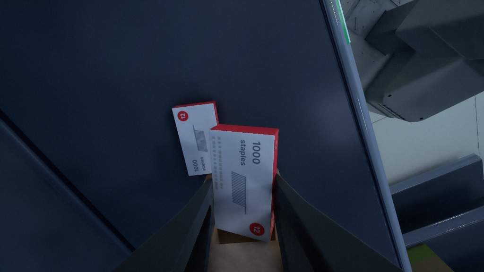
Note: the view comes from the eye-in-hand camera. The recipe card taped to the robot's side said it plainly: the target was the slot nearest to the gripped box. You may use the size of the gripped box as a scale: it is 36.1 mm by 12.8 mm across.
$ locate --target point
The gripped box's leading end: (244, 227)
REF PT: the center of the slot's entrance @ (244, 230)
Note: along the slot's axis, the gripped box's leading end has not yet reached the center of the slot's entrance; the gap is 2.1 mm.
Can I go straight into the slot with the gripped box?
No. Swing the gripped box's rear end 6° to the left, pivoting on its leading end. Roll it 18° anticlockwise, as seen from its rear end. Then guide it straight in.
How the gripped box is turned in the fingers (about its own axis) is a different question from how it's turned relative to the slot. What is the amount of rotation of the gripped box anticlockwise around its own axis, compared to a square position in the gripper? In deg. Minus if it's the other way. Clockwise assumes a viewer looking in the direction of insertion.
-20
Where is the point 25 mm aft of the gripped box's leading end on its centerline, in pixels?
(244, 195)
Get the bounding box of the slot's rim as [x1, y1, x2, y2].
[210, 217, 278, 244]
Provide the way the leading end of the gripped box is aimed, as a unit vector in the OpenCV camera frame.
[0.01, 0.95, 0.30]
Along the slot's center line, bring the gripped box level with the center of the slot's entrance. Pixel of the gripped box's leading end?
(244, 230)
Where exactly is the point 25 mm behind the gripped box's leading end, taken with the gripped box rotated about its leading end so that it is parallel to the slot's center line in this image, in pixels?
(239, 196)
